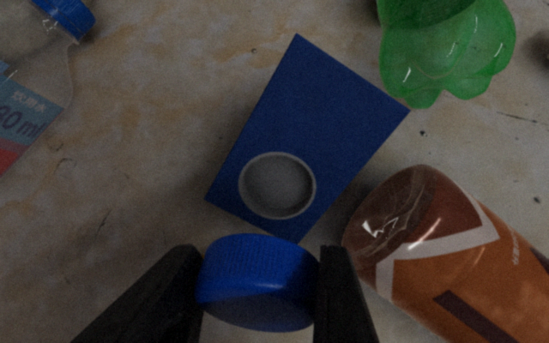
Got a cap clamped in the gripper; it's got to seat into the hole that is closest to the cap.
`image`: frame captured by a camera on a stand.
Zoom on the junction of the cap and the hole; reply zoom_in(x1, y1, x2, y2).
zoom_in(170, 60, 430, 320)
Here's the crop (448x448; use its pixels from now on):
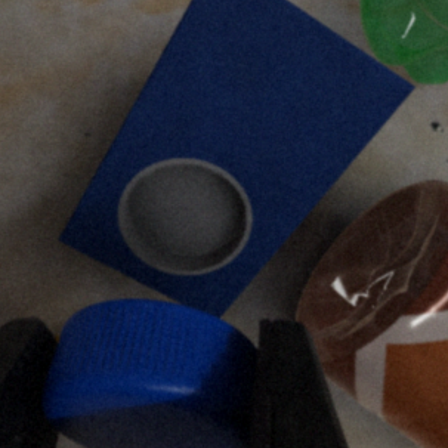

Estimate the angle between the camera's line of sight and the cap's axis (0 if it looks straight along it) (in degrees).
64°

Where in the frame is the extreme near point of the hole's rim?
(192, 164)

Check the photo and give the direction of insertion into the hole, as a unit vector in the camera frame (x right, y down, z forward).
[0.07, -0.44, 0.89]

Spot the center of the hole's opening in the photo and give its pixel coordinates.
(184, 220)

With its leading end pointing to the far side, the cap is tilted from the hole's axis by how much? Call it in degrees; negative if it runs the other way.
-17

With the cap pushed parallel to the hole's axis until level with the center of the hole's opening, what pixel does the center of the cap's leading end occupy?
(181, 204)

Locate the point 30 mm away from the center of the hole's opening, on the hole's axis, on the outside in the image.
(174, 300)

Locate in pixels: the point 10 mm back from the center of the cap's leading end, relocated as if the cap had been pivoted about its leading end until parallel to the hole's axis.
(151, 415)

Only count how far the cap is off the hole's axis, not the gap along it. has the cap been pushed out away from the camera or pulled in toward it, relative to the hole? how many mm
pulled in toward the camera, 4.4 mm

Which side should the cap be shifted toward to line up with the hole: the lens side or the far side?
the far side

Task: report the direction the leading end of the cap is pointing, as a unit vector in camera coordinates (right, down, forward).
[0.14, -0.68, 0.72]
